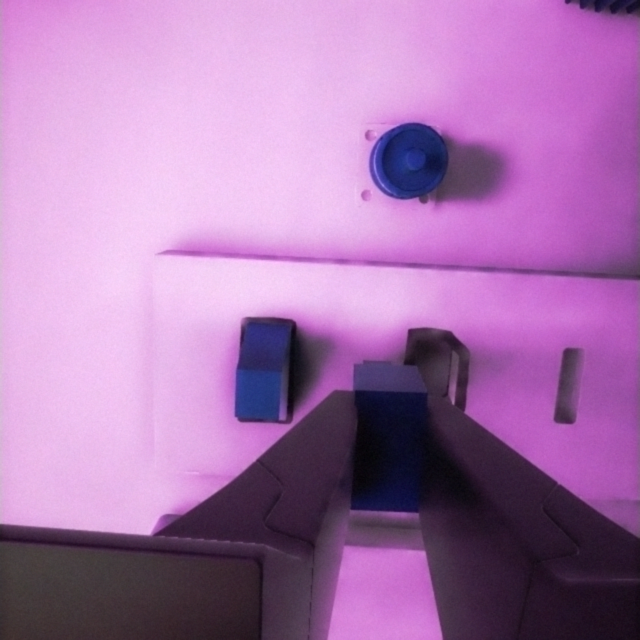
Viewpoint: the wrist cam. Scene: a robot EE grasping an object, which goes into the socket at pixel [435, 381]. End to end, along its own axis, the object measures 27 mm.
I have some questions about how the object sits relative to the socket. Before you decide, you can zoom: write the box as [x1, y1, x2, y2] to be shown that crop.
[250, 240, 500, 490]
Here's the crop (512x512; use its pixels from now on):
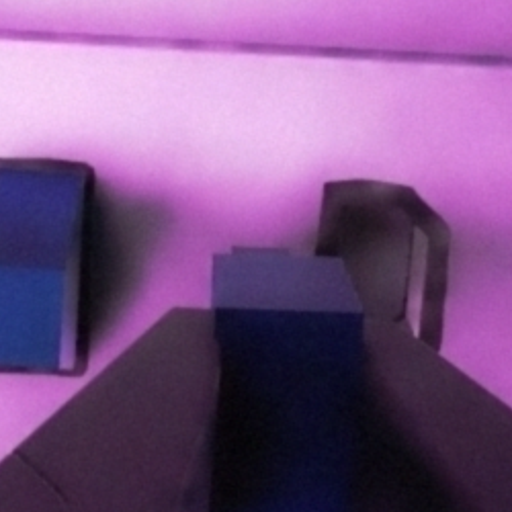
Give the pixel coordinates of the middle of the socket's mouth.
[379, 289]
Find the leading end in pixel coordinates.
[266, 327]
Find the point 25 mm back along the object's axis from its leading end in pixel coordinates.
[281, 427]
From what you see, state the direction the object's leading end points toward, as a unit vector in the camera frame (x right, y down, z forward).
[0.04, -0.20, 0.98]
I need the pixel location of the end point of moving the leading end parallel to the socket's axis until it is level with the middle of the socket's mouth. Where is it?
[261, 302]
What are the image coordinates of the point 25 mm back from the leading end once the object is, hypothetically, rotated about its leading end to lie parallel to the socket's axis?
[284, 430]
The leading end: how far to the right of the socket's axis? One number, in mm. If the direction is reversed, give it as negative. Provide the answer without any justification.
-12.3
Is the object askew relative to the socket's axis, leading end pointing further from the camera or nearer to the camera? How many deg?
Further, 1°
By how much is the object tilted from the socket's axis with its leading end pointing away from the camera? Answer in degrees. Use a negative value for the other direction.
+1
